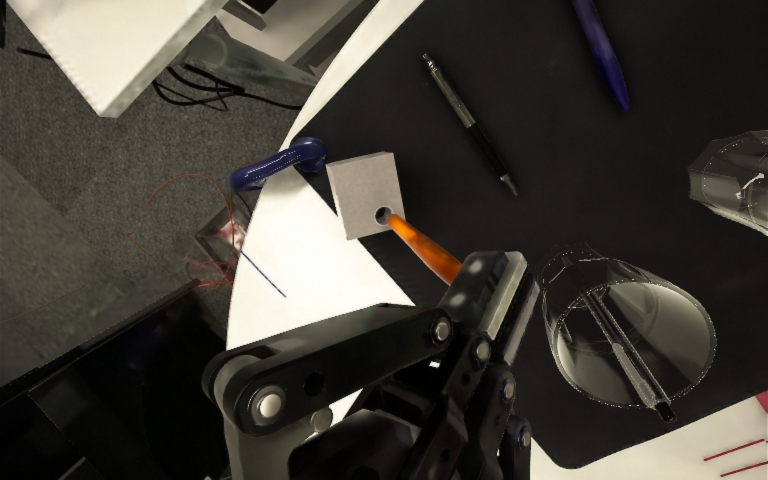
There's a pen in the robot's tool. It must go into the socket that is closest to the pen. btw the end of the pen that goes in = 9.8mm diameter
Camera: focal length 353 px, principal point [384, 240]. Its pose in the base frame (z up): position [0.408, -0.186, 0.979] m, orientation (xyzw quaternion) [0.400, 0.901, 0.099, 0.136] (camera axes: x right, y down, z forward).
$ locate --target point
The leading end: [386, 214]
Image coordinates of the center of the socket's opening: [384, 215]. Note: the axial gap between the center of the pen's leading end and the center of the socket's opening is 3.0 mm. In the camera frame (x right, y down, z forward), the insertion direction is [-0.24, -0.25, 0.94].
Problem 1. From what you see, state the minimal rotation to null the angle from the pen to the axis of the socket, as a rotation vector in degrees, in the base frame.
[4, -1, 2]
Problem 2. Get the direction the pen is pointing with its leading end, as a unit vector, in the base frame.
[0.26, -0.35, -0.90]
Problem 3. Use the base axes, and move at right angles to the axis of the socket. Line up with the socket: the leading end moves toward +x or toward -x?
+x
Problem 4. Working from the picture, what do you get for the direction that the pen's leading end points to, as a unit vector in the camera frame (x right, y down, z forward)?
[-0.28, -0.31, 0.91]
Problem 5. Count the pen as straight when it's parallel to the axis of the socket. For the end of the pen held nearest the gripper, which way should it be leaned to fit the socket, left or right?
left
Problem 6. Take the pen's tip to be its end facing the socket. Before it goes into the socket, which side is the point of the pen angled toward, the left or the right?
It's angled toward the left.
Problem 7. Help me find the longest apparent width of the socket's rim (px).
18
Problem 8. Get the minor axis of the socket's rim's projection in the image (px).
17
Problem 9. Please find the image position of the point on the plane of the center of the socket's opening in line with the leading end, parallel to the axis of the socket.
[385, 213]
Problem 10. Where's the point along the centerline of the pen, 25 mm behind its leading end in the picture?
[397, 223]
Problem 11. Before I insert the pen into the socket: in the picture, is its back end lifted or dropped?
Dropped
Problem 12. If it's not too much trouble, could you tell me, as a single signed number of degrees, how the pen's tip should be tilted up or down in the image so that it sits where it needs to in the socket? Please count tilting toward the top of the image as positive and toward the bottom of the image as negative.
-4°
